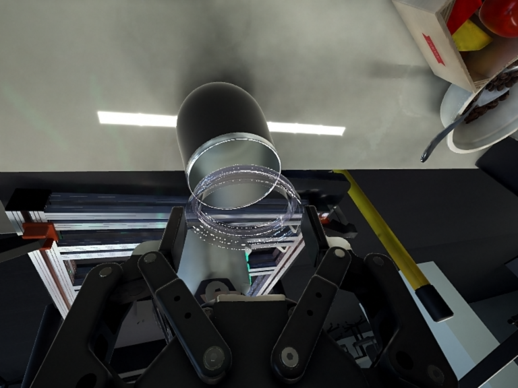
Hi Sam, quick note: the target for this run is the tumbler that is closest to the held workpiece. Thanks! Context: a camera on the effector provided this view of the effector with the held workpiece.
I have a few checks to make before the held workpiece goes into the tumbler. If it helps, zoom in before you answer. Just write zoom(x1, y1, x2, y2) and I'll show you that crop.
zoom(90, 90, 310, 310)
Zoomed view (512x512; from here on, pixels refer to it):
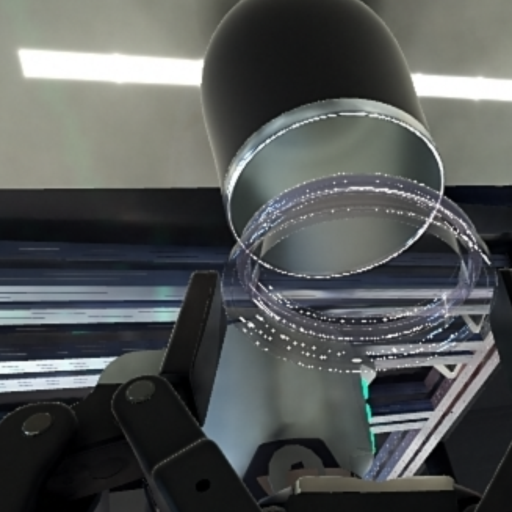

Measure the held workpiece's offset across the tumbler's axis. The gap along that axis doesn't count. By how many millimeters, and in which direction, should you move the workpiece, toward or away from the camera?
8.7 mm away from the camera

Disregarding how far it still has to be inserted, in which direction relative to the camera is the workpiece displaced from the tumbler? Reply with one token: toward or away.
toward

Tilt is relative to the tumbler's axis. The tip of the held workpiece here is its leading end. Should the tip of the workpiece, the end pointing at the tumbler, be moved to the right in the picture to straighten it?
No

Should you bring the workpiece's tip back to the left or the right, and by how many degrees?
The left, 12°
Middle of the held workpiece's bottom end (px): (360, 258)
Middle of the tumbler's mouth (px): (340, 205)
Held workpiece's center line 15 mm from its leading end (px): (361, 297)
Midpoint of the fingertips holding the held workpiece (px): (360, 267)
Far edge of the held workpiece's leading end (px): (378, 321)
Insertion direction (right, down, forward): [-0.26, -0.71, 0.65]
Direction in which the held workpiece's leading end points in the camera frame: [-0.05, -0.74, 0.67]
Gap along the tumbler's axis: 0.0336 m
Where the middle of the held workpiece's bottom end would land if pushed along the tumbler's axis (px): (339, 186)
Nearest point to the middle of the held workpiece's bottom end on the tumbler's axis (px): (360, 276)
